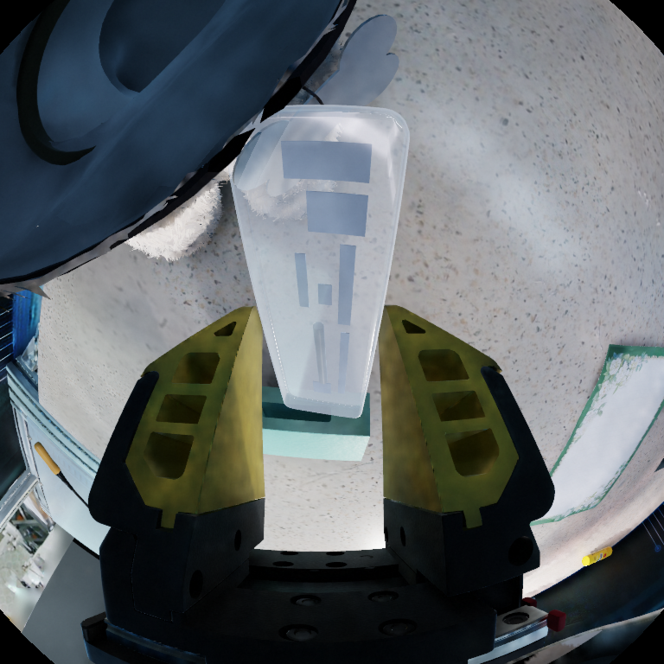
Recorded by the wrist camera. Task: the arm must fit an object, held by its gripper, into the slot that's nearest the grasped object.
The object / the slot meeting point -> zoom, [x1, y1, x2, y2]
[160, 180, 540, 560]
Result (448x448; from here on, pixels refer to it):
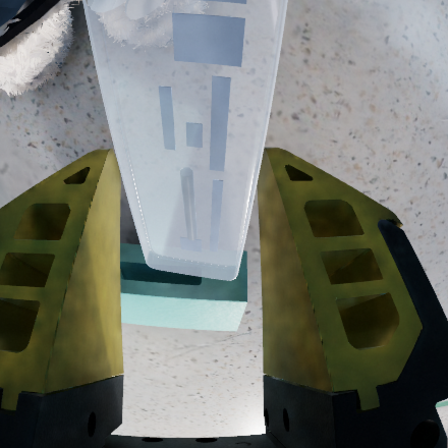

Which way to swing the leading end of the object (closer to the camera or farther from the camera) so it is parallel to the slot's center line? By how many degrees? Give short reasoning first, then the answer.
If it were straight, the object would be seen about 26° from end-on
It's seen about 25° from end-on
Its tail end leans 26 - 25 = 1° closer to the camera, so its leading end points farther from the camera
Final answer: Closer, 1°

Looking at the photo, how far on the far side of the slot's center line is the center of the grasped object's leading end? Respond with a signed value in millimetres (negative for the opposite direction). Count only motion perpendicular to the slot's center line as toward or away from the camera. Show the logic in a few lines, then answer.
Leading end at x=192, y=269, slot at x=157, y=273
Gap along the axis ≈ 8.1 mm
Pushed straight in, it lands at x=192, y=277
Its miss has a component of 8.2 px closer to the camera
Scale that way ≈ 2.09 px/mm
Offset = 8.2 / 2.09 = 3.9 mm
Final answer: -3.9

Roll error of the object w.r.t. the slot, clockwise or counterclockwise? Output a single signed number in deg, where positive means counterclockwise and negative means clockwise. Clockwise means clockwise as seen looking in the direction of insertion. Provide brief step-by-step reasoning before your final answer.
Across its leading end, its midline runs from x=152, y=262 to x=233, y=275
Matched to the slot, that would run from x=151, y=266 to x=233, y=271
So it's rolled about 6° clockwise
Final answer: -6

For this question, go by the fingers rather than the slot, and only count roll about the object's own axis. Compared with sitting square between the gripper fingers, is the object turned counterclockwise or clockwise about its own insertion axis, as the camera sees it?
Clockwise

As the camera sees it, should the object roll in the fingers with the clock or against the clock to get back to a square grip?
against the clock

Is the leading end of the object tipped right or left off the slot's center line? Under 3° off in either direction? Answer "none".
none

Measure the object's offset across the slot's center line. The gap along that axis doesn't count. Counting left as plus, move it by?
14.8 mm

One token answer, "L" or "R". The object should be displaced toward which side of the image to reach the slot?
L
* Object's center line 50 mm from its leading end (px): x=188, y=195
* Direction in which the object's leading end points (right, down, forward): [0.00, 0.64, 0.77]
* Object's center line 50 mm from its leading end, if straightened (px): x=190, y=194
